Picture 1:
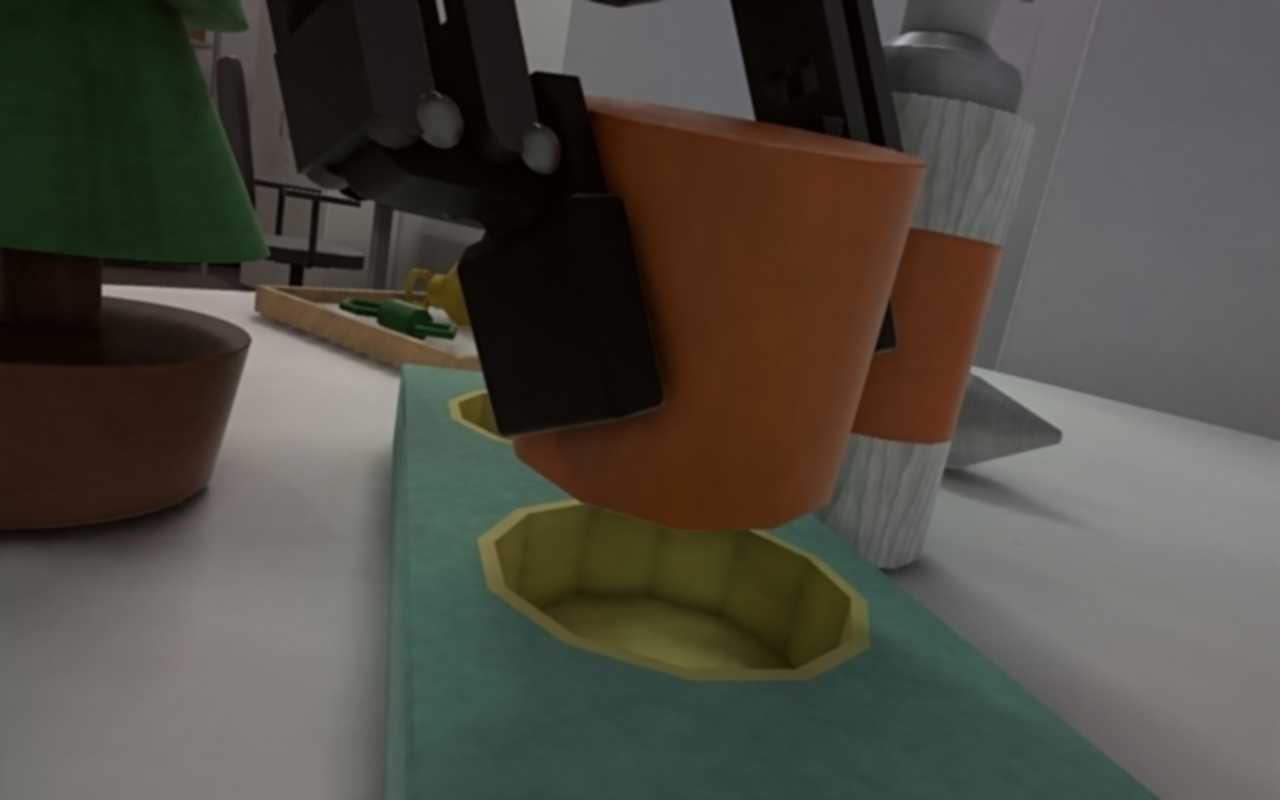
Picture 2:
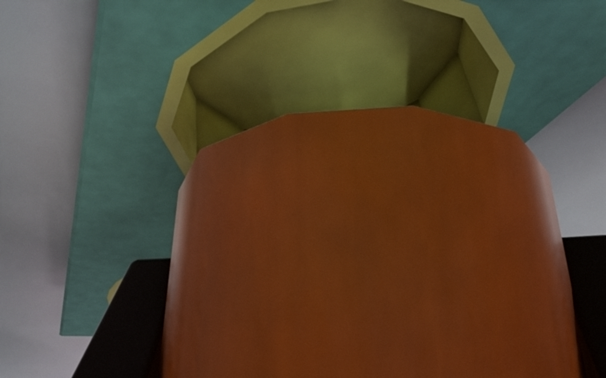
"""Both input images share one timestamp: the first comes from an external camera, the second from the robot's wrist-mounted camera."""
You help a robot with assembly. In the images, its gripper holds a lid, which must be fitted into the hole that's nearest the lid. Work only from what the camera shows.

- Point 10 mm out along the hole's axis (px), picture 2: [346, 183]
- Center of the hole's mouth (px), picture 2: [335, 126]
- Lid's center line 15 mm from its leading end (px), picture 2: [362, 321]
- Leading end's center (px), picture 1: [671, 442]
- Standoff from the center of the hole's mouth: 15.7 mm
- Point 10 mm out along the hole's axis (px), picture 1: [689, 498]
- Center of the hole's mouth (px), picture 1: [674, 570]
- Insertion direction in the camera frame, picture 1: [-0.18, 0.96, 0.21]
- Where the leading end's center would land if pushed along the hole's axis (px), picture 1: [649, 553]
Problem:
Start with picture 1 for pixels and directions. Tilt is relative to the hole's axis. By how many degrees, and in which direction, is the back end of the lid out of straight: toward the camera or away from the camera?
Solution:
10°, toward the camera
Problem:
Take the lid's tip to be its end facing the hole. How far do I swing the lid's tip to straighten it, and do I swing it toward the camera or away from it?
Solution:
10°, toward the camera
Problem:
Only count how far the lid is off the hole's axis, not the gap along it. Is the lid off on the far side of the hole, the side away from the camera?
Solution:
Yes
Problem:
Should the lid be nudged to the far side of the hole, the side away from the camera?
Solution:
No
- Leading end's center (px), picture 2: [357, 199]
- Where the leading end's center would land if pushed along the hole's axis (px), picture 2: [339, 102]
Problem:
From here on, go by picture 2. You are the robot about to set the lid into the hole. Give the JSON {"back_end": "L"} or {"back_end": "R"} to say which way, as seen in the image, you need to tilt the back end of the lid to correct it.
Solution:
{"back_end": "R"}
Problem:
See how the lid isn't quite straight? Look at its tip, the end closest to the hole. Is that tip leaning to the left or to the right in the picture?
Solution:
Right
